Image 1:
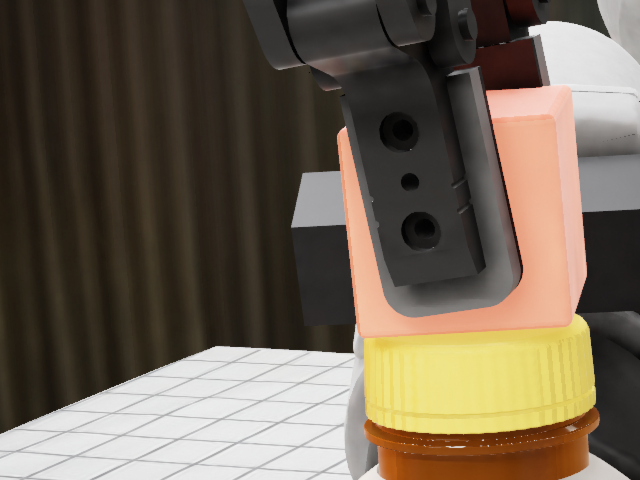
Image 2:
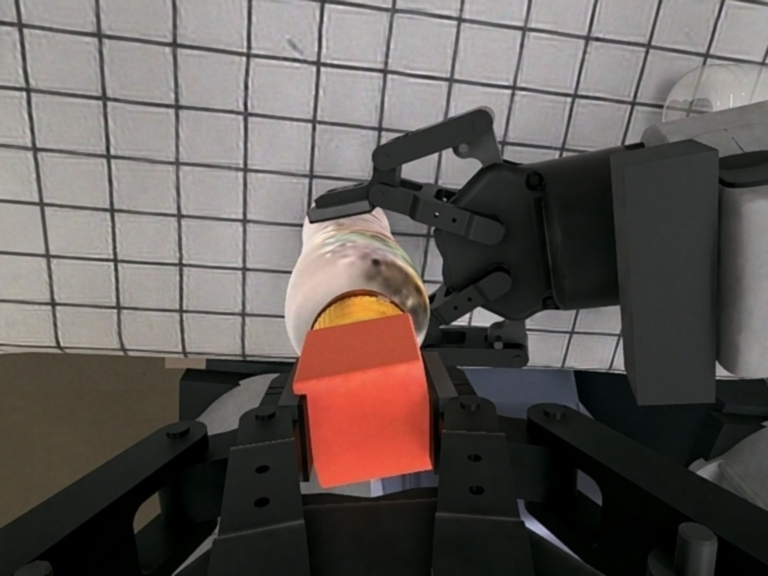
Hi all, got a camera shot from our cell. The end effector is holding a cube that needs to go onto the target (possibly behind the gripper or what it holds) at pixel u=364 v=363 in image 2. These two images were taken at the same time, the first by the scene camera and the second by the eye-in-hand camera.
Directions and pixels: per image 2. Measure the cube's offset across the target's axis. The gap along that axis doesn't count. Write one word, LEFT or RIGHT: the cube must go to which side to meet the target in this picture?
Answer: LEFT
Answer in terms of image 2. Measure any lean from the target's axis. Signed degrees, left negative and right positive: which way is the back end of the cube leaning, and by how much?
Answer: -3°
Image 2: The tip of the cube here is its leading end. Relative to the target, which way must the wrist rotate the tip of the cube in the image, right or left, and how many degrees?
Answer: Left, 3 degrees
